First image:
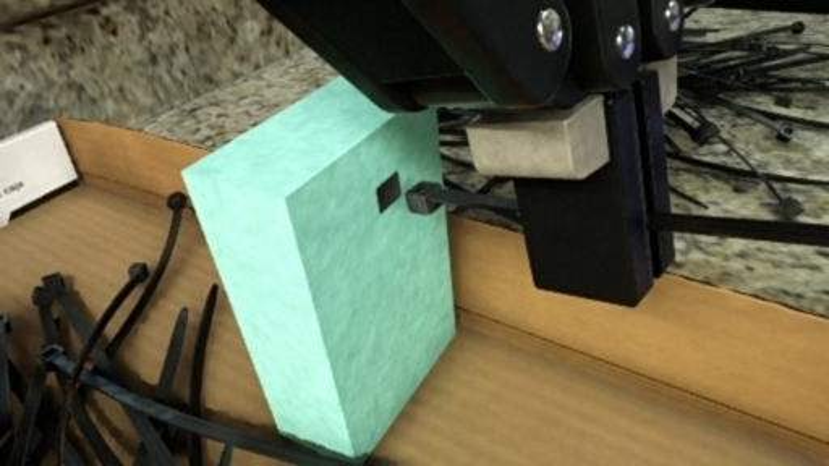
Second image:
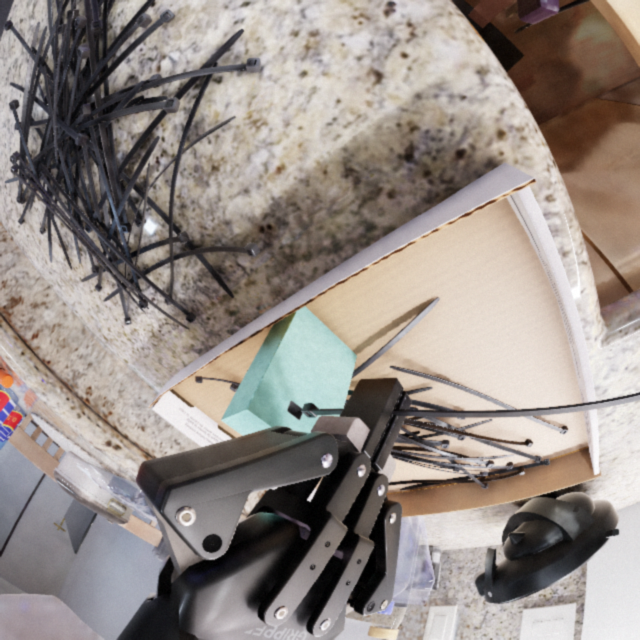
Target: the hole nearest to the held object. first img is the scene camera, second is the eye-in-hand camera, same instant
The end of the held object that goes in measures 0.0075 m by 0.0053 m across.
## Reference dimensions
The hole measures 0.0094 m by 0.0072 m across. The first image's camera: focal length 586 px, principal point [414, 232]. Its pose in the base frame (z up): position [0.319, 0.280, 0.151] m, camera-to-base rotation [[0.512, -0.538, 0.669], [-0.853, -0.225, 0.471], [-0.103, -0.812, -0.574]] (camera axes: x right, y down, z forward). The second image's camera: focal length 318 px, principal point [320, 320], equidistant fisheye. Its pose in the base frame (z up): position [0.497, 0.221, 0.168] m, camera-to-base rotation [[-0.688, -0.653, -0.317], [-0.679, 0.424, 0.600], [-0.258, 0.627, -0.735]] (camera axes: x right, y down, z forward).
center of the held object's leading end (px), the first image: [413, 195]
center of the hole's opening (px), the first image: [389, 192]
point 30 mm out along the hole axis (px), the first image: [499, 217]
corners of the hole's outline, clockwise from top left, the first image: [376, 189], [397, 170], [400, 195], [380, 213]
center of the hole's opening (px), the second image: [295, 410]
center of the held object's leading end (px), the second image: [305, 410]
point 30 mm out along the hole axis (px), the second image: [333, 396]
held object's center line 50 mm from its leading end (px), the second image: [383, 410]
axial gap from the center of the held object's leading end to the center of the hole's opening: 8.2 mm
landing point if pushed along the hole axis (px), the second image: [296, 414]
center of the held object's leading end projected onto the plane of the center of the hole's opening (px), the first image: [385, 189]
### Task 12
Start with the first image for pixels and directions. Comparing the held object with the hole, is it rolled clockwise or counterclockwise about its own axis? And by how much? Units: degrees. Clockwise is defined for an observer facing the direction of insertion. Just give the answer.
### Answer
counterclockwise, 0.9°
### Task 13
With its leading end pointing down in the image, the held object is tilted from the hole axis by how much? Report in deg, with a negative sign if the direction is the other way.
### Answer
3.8
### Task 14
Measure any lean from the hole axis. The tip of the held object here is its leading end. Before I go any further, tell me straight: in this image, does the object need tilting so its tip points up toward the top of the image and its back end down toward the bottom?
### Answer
Yes
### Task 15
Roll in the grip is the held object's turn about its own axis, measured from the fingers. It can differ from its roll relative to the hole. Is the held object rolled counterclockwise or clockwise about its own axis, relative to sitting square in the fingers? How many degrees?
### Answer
counterclockwise, 4.9°
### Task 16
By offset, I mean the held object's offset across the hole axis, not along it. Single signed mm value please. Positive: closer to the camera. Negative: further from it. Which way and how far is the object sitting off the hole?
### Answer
2.1
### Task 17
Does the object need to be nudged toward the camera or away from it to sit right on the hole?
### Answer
Away from it
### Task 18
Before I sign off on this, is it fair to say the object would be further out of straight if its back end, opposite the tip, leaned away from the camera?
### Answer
No
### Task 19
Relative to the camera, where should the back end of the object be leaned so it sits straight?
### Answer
Away from the camera
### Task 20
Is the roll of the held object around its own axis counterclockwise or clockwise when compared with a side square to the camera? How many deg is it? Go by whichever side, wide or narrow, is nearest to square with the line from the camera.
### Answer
counterclockwise, 34.4°
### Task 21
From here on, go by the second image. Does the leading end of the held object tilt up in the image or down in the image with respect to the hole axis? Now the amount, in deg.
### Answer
up, 13.8°
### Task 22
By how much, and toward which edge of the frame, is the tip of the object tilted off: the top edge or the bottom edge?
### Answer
13.8° toward the top edge
